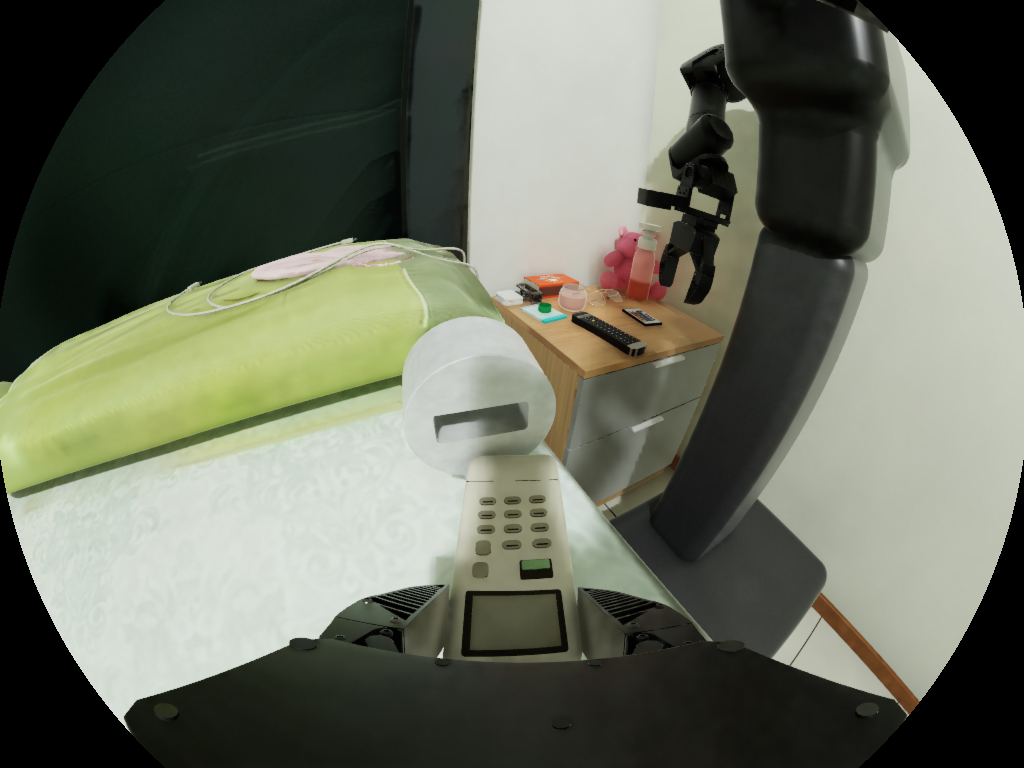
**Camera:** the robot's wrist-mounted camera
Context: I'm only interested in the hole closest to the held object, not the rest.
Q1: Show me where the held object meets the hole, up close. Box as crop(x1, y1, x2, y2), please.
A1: crop(310, 350, 690, 730)
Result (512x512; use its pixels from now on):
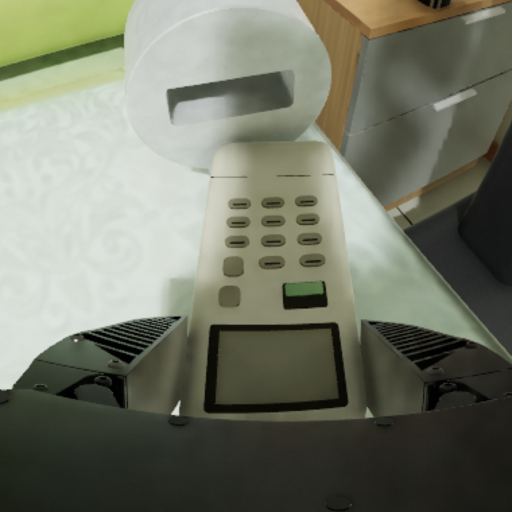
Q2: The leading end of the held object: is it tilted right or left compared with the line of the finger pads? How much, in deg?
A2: Left, 1°
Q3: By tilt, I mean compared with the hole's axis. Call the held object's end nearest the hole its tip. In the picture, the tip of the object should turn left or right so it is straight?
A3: left
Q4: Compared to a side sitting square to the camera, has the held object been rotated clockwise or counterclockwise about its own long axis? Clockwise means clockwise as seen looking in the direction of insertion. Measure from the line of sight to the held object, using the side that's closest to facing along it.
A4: Counterclockwise
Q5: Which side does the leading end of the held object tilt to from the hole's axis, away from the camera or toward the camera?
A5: Away
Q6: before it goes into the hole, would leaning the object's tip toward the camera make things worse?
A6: no
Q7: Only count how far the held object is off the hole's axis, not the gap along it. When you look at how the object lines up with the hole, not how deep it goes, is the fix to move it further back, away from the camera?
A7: No
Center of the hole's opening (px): (232, 98)
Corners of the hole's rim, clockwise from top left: (164, 89), (295, 68), (293, 106), (171, 127)
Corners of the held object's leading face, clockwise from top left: (221, 141), (323, 137), (322, 168), (225, 171)
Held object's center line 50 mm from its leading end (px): (273, 231)
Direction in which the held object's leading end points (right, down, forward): [0.00, -0.45, 0.89]
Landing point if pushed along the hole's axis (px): (269, 145)
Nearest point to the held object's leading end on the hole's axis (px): (235, 109)
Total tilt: 17°
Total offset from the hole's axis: 39 mm
